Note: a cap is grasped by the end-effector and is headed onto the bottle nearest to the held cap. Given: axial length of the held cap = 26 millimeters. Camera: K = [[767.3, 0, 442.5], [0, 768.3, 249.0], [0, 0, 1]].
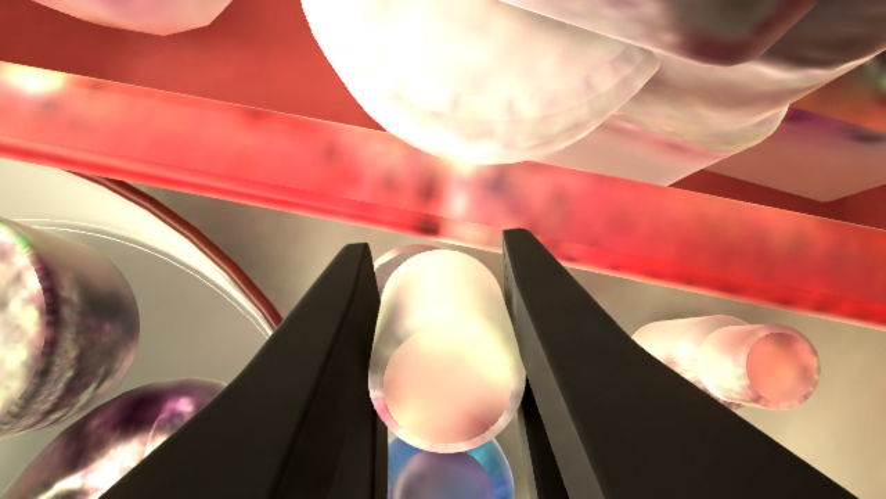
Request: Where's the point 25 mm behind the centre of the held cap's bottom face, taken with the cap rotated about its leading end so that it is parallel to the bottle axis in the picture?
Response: [440, 294]
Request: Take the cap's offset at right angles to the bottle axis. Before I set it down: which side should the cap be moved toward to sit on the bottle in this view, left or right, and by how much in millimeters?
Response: Left, 4.5 millimeters
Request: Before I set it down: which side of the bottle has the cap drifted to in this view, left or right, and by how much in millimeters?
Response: Right, 4.5 millimeters
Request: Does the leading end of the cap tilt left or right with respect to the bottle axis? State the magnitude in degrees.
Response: left, 2°
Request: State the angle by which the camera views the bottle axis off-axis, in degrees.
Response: 4°
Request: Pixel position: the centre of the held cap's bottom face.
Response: [441, 306]
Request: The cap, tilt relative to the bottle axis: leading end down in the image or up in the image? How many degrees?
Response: up, 21°
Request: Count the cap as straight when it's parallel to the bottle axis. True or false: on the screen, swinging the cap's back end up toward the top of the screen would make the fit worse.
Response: False
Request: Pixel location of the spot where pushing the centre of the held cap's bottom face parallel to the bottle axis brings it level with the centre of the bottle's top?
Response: [441, 308]
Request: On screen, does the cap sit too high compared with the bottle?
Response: No
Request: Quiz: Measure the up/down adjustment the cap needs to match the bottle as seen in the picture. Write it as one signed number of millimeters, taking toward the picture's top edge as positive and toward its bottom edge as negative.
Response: +2.0 mm
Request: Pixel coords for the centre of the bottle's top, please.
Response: [410, 294]
